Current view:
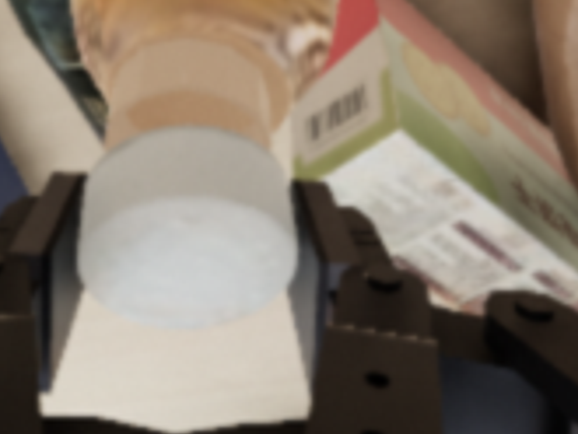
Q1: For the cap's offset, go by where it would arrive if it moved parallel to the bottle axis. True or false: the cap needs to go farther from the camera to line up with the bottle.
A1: False
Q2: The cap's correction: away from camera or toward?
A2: Toward the camera.
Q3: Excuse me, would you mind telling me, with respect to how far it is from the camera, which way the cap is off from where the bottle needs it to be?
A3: Too far from the camera
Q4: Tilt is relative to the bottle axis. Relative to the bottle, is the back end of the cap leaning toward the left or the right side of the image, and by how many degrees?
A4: Toward the right side, 4.8 degrees
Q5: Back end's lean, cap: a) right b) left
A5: a
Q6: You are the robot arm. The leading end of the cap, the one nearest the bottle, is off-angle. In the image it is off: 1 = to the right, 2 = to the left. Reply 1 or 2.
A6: 2
